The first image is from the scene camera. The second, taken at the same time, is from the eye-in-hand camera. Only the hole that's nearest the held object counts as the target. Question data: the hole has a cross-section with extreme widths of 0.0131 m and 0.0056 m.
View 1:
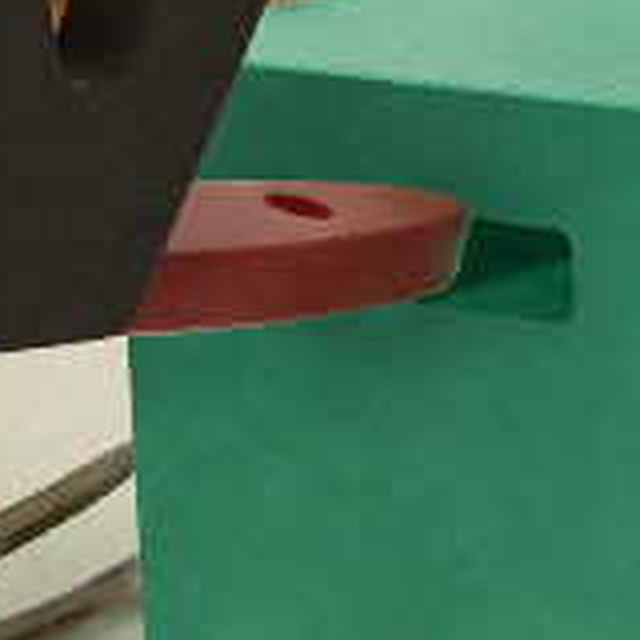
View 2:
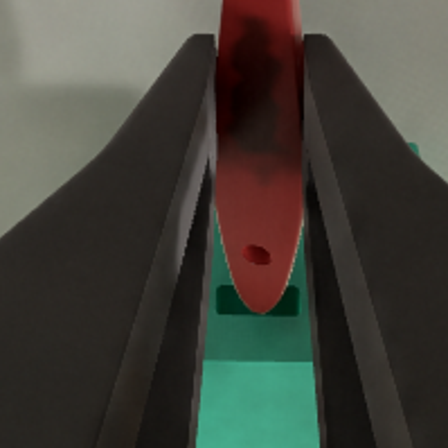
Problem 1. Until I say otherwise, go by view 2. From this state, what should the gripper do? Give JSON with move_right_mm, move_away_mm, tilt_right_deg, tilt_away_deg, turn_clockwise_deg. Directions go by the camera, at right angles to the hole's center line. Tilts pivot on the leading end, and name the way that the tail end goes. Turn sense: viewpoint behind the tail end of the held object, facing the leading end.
{"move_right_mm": -0.5, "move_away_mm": 2.2, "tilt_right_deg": 0, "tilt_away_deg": 8, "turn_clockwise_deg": -14}
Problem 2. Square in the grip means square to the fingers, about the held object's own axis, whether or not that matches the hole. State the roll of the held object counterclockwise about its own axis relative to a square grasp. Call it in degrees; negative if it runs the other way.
-14
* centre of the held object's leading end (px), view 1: (453,237)
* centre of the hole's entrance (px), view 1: (489,267)
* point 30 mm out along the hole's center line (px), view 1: (140,364)
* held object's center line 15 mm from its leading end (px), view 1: (282,247)
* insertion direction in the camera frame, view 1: [0.63, -0.18, 0.76]
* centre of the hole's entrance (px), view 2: (258,300)
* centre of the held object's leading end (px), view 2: (261,300)
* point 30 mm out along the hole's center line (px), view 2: (258,146)
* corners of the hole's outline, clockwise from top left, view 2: (216,284), (299,285), (301,316), (214,315)
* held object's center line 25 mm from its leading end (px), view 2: (260,191)
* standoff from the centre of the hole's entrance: 0.26 cm
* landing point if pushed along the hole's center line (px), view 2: (261,312)
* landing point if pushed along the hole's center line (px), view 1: (481,229)
